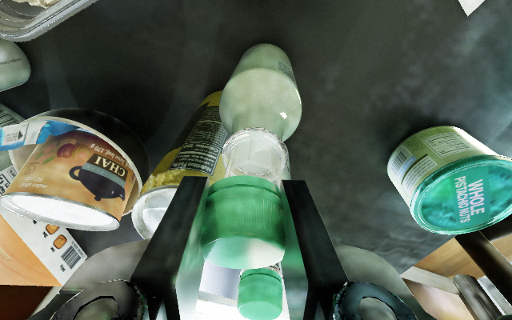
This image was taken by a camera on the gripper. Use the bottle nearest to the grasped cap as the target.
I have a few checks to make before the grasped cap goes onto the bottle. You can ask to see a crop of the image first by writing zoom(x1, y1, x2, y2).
zoom(180, 130, 330, 280)
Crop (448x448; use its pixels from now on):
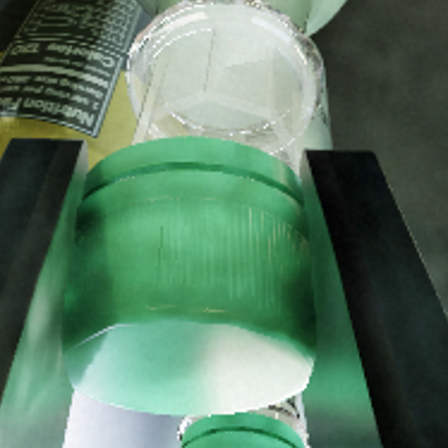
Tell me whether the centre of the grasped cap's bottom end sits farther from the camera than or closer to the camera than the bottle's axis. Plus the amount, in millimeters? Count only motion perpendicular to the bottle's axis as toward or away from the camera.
0.6 mm farther
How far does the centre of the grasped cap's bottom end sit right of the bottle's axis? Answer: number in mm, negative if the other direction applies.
-1.7
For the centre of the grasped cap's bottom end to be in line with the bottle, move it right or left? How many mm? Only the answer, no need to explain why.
1.7 mm right
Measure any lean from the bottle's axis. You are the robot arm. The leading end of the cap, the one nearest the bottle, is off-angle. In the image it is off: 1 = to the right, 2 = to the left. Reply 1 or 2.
2
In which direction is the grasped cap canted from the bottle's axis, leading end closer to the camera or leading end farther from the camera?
closer
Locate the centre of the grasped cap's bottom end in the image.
[193, 206]
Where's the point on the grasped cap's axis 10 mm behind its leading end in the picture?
[190, 291]
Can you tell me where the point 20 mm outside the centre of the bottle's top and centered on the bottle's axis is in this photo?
[197, 301]
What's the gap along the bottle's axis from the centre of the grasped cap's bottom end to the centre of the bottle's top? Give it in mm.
6.9 mm
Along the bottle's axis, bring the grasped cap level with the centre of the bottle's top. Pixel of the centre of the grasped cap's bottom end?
[199, 166]
